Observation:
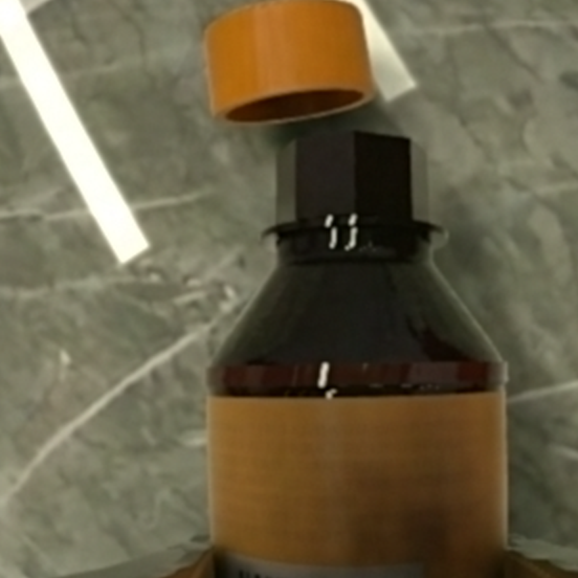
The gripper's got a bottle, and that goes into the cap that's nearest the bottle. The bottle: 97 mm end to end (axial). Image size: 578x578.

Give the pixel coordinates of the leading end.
[351, 152]
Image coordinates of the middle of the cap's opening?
[294, 106]
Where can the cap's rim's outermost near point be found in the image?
[290, 92]
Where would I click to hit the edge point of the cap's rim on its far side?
[298, 117]
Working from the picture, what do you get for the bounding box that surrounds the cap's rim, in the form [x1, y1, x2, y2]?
[224, 88, 364, 122]
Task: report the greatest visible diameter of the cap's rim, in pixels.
141 px
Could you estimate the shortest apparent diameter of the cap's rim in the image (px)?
26 px
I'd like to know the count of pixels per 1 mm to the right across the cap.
5.9
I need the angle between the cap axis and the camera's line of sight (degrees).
79.5°
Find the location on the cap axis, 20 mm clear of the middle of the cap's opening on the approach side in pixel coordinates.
[312, 221]
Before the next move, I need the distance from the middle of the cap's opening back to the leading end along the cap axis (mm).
10.9 mm
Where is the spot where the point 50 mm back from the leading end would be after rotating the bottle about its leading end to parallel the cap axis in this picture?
[401, 467]
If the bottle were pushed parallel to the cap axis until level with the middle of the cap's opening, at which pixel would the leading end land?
[341, 84]
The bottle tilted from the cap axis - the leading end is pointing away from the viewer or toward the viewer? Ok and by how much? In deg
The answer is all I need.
away, 11.1°
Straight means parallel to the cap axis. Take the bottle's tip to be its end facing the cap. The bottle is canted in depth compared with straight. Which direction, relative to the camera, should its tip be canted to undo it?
Toward the camera
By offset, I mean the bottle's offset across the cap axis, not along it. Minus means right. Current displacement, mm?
-8.0 mm
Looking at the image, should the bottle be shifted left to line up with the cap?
Yes
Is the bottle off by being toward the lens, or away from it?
Toward the lens, 12.9 mm.
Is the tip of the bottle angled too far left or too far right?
Too far right
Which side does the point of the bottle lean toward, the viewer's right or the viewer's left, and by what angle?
The viewer's right, 8.2°
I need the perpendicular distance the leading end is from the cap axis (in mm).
15.2 mm
